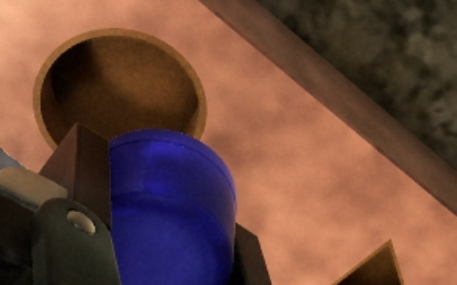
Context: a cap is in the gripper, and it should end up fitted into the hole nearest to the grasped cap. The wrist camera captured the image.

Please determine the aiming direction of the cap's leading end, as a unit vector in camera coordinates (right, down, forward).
[0.10, -0.45, 0.89]

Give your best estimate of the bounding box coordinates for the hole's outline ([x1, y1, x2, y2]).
[40, 35, 198, 175]

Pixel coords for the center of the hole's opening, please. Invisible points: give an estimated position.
[119, 108]

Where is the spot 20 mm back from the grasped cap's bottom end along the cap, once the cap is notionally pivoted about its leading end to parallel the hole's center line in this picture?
[147, 259]

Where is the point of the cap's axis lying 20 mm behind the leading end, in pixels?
[147, 260]

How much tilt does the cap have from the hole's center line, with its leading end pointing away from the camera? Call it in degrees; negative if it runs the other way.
-0.7

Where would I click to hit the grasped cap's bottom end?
[157, 195]

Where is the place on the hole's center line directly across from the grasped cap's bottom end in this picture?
[98, 184]

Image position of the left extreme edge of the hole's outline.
[40, 91]

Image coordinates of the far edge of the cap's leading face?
[143, 256]

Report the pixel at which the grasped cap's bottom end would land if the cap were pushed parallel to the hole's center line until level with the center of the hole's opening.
[170, 118]

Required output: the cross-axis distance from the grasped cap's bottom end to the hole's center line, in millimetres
12 mm

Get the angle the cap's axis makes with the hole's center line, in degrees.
0.7°
